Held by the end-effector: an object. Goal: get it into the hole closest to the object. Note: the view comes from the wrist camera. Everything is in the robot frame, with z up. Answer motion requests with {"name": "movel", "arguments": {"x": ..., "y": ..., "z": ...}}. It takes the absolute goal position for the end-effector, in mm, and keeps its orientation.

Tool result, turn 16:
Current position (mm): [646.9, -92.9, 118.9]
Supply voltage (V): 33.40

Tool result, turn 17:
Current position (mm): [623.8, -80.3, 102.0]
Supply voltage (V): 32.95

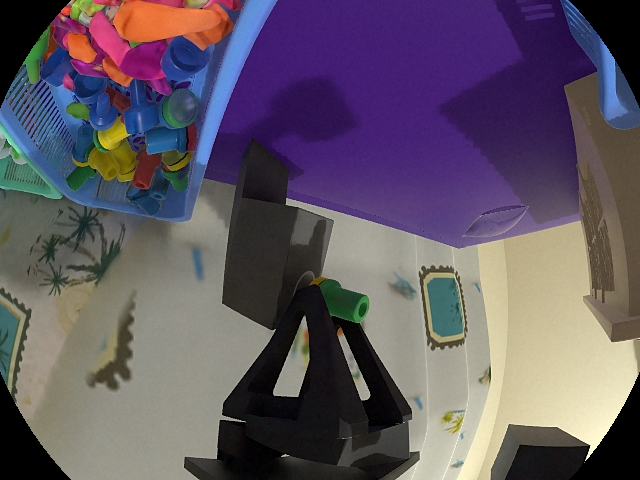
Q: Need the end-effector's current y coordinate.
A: -80.3
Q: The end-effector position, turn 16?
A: [646.9, -92.9, 118.9]
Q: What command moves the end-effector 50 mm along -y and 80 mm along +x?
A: {"name": "movel", "arguments": {"x": 703.8, "y": -130.3, "z": 102.0}}
